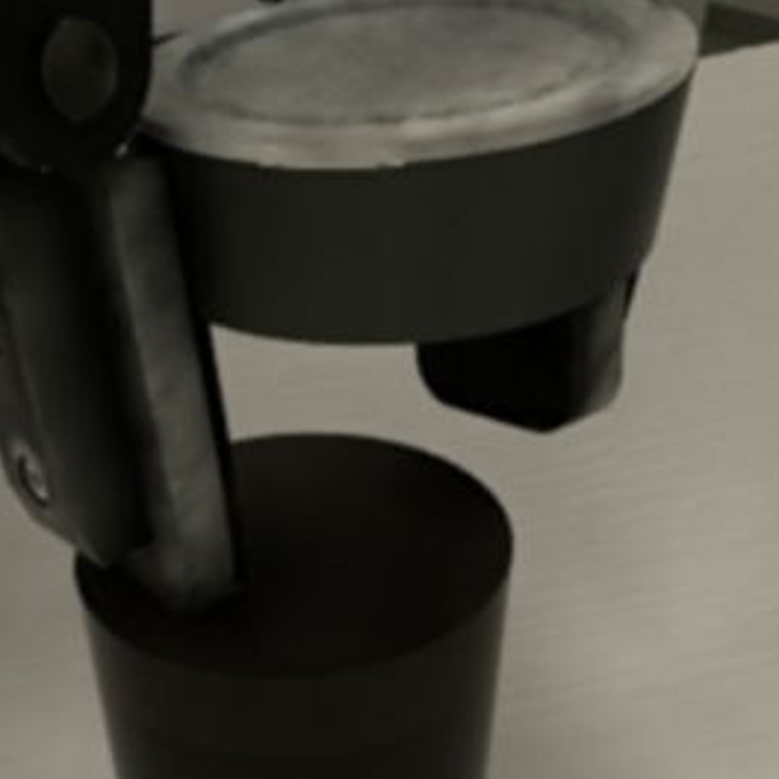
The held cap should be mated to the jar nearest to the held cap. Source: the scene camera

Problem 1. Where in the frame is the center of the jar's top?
(283, 537)
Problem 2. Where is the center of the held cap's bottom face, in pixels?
(382, 227)
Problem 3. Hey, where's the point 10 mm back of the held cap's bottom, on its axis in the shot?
(389, 94)
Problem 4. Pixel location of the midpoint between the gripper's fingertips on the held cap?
(353, 504)
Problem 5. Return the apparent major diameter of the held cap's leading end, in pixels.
518 px
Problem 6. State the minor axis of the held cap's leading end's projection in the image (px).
203 px
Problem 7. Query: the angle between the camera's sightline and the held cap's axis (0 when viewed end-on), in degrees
68°
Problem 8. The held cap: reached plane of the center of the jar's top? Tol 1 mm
No
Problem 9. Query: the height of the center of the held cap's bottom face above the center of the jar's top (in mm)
25.2 mm
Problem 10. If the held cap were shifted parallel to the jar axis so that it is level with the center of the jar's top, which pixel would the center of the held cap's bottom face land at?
(377, 494)
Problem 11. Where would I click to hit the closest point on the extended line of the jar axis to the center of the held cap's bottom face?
(270, 269)
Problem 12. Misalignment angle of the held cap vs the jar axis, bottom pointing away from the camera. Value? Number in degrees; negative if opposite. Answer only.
+3
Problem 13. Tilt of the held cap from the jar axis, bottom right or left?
Left
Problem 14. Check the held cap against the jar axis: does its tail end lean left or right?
Right
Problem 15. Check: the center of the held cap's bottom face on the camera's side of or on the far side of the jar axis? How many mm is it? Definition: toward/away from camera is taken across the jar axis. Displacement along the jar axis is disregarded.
Far side, 6.8 mm
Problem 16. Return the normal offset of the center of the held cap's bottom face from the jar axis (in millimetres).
11.1 mm
